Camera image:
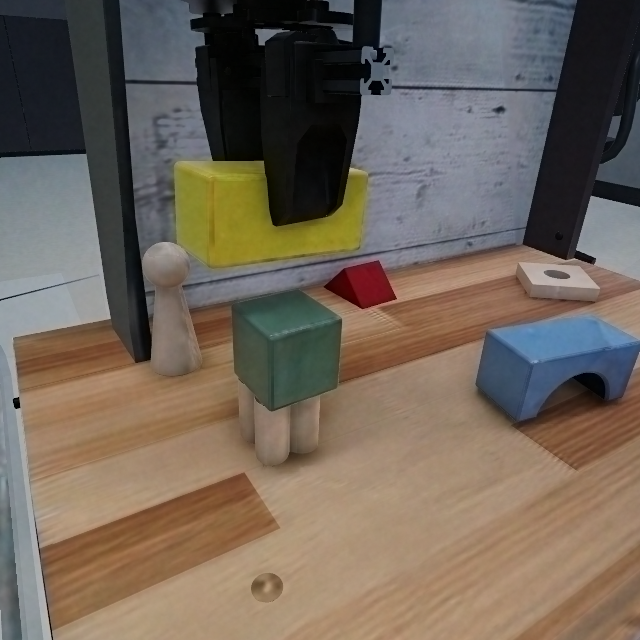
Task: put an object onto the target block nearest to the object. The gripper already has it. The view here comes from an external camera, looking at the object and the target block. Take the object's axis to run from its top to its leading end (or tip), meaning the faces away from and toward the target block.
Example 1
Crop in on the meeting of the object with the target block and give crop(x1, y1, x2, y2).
crop(160, 100, 440, 380)
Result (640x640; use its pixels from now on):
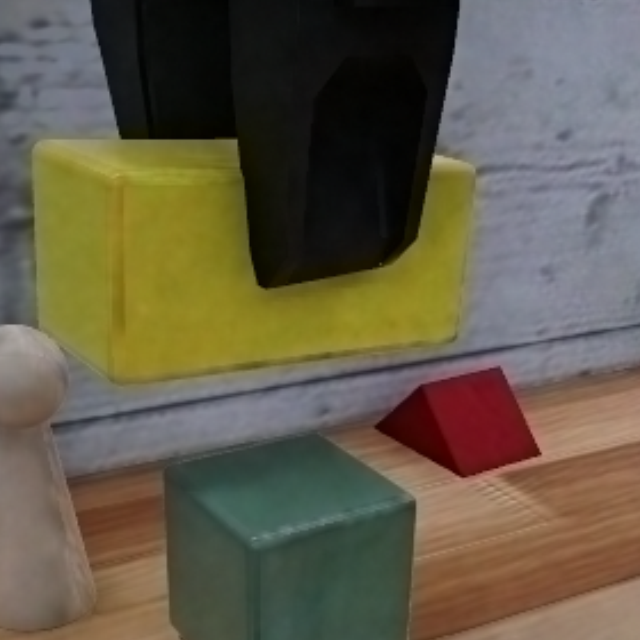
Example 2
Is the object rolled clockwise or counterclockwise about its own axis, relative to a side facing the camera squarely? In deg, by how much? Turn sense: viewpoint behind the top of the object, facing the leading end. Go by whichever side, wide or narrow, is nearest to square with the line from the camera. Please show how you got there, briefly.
Across its leading end, its midline runs from (72, 361) to (408, 322)
Square to the camera, that would run from (60, 329) to (444, 350)
So it's rolled about 30° counterclockwise
=> counterclockwise, 30°
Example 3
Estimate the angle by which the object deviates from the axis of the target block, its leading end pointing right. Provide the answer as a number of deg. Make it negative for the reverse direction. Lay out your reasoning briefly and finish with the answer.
Leading end at (255, 340)
10 mm back along its center line: (258, 277)
If it were straight, that would be at (255, 277)
The difference has a component of 2.8 px right
At about 6.54 px/mm, that's 2.8 / 6.54 = 0.4 mm
Its top leans asin(0.4 / 10) = 2° that way, so its leading end points left
=> -2
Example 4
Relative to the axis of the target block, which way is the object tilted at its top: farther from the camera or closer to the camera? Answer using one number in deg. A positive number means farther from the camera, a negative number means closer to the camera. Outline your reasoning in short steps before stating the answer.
If it were straight, the object would be seen about 71° from end-on
It's seen about 74° from end-on
Its top leans 74 - 71 = 3° farther from the camera, so its leading end points closer to the camera
=> 3
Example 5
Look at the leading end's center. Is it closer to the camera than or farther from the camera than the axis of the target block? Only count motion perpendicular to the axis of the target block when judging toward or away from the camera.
farther
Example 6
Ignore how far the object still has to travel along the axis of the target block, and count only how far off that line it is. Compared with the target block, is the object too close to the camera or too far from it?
Too far
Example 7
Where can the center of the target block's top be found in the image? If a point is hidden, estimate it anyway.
(287, 478)
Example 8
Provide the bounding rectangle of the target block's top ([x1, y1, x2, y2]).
[157, 427, 422, 542]
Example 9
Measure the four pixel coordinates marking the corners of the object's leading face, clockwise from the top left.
(36, 334), (361, 302), (461, 346), (113, 391)
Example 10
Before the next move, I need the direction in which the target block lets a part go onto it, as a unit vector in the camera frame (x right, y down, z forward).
[-0.04, 0.89, 0.45]
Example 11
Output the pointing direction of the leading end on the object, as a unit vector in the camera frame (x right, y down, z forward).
[-0.08, 0.91, 0.41]
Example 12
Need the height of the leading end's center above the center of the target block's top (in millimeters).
14.9 mm
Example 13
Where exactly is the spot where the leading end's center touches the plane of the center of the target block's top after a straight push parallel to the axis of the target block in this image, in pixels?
(256, 427)
